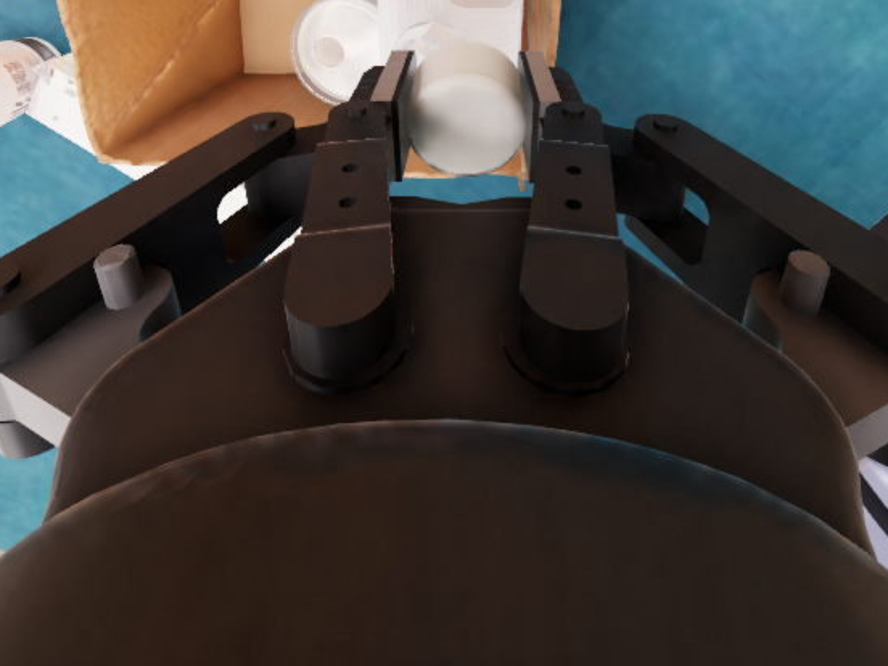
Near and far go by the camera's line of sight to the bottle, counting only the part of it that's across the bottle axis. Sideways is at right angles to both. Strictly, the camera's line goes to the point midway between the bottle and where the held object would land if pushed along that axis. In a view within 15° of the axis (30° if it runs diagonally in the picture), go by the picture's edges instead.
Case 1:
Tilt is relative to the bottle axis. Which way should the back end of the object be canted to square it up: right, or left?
It should be canted left.
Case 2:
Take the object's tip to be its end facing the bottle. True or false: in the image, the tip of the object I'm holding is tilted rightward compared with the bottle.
False
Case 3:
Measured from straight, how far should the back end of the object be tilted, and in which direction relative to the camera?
6°, toward the camera
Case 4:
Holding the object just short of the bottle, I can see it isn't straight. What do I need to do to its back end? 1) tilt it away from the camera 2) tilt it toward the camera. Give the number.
2
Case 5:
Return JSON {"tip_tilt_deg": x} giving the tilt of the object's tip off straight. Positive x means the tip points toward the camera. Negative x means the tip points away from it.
{"tip_tilt_deg": 6}
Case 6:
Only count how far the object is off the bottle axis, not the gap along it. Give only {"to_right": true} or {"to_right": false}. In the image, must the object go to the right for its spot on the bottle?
{"to_right": false}
